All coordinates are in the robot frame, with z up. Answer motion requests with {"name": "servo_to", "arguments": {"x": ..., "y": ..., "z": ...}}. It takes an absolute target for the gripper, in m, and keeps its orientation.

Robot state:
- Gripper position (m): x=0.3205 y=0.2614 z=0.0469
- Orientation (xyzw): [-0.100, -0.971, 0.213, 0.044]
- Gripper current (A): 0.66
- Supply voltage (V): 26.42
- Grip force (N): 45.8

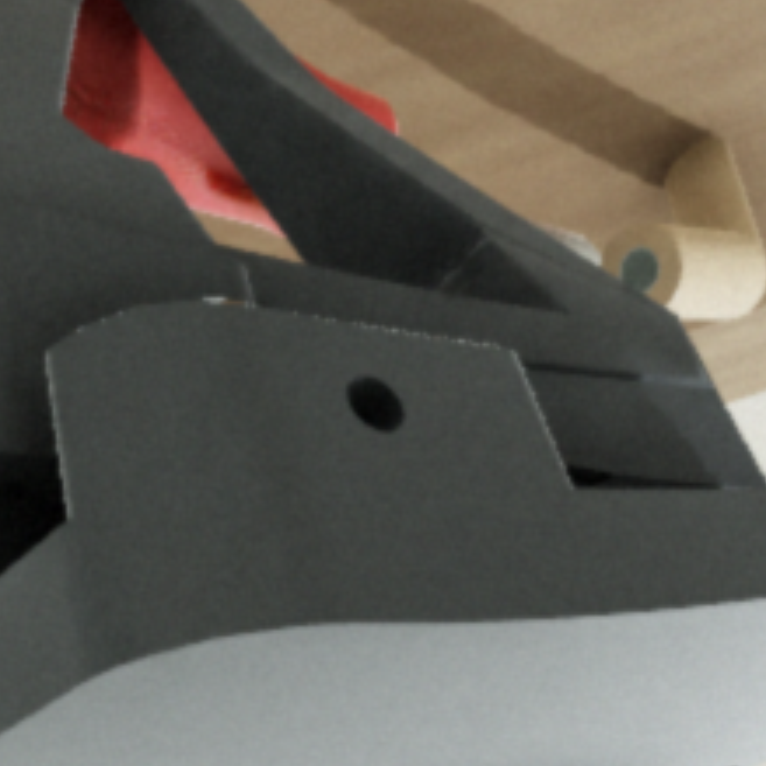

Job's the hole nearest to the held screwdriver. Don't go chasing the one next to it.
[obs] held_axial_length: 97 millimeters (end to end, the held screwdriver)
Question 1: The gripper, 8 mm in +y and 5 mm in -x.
{"name": "servo_to", "arguments": {"x": 0.3155, "y": 0.2694, "z": 0.0469}}
